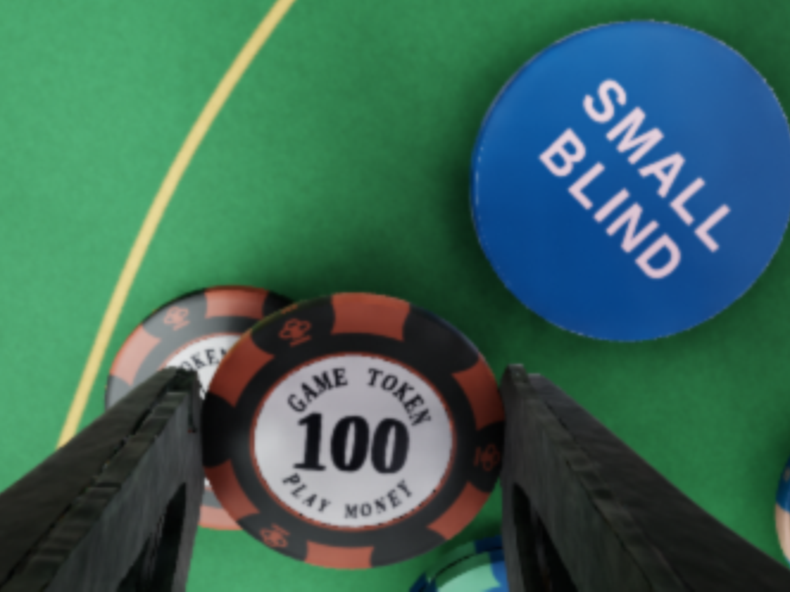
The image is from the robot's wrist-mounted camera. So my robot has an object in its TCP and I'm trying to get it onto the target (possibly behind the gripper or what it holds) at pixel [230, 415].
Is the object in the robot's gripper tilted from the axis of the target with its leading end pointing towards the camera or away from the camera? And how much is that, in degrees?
6 degrees towards
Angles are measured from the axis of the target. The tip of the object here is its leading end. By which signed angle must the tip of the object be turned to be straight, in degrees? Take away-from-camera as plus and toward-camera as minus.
+6°
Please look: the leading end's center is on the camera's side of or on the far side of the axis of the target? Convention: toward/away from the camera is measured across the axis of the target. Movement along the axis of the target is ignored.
Camera's side
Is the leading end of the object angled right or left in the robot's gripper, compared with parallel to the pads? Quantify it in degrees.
0 degrees
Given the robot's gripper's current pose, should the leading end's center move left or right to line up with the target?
Left
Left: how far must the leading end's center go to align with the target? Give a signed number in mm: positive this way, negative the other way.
+17.5
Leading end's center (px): [353, 428]
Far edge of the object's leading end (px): [325, 550]
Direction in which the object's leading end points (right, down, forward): [-0.01, -0.24, 0.97]
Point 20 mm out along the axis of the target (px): [200, 499]
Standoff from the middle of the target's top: 15.0 mm
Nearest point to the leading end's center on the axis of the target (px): [209, 475]
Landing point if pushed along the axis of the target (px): [354, 374]
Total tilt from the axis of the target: 6 degrees
